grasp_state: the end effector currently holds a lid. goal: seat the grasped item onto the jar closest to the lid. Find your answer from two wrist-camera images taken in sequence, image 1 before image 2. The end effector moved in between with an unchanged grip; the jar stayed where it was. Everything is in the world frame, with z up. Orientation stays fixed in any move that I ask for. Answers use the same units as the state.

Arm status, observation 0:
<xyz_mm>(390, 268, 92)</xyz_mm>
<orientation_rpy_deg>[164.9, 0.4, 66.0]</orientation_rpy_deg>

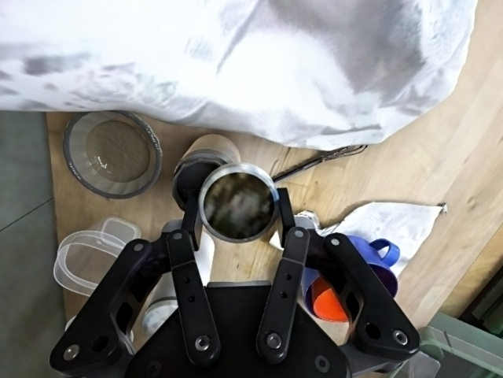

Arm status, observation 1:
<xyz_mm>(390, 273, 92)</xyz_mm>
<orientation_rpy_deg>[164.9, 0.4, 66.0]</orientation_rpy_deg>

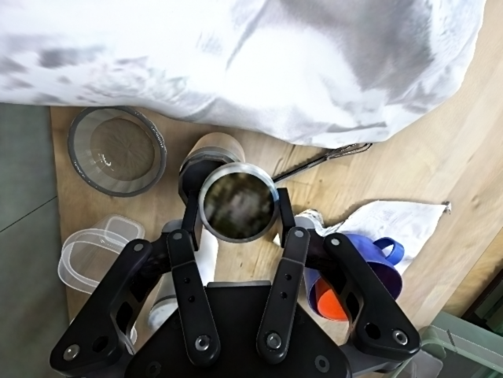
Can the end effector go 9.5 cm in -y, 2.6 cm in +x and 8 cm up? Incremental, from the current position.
(26, -95, 80)
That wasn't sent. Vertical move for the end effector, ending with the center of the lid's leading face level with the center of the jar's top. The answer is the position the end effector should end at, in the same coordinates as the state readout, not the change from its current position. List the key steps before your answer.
Now at (390, 273, 92)
Move by (0, 0, -15)
x: 390 + 0 = 390
y: 273 + 0 = 273
z: 92 - 15 = 77
=> (390, 273, 77)
